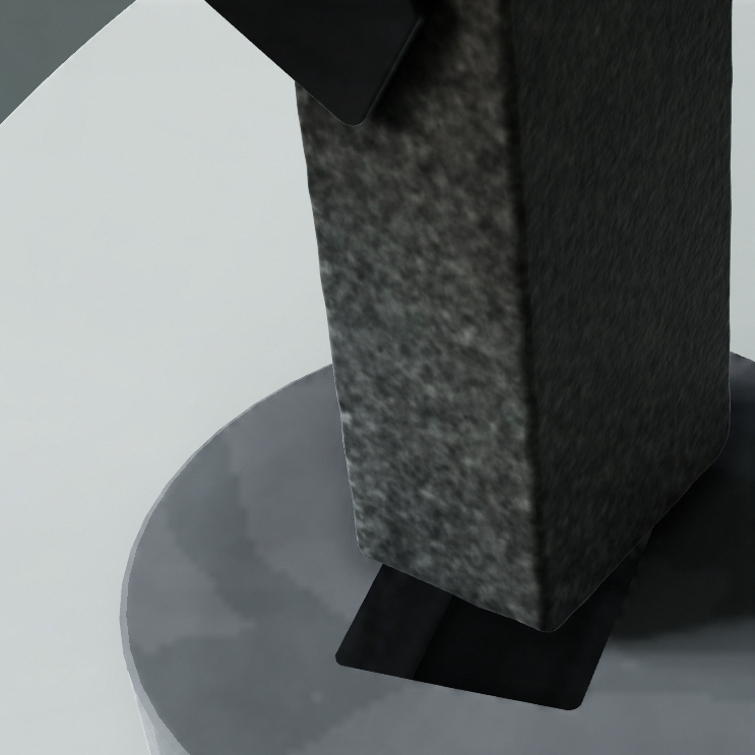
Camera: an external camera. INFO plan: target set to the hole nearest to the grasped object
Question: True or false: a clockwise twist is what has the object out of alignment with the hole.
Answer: True

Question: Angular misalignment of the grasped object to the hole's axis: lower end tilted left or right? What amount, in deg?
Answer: left, 1 degree

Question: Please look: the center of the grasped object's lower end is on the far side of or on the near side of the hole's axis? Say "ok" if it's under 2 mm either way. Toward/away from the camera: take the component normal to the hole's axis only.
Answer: far side

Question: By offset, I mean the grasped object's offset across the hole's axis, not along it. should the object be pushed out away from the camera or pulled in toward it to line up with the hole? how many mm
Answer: pulled in toward the camera, 8 mm

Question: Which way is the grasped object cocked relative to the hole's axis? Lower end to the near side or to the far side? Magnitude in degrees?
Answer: near side, 1 degree

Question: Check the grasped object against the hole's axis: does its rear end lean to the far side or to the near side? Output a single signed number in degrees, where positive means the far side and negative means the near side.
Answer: 1

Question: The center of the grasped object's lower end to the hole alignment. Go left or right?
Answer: left

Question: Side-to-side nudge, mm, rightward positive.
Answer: -6 mm

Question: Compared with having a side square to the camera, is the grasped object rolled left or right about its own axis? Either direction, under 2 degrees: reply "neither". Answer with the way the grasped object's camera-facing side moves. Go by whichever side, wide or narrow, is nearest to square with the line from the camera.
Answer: left
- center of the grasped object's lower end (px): [547, 507]
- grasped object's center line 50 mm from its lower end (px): [528, 209]
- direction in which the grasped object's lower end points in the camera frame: [0.14, 0.75, 0.64]
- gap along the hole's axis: 2 mm
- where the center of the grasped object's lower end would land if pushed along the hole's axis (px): [547, 519]
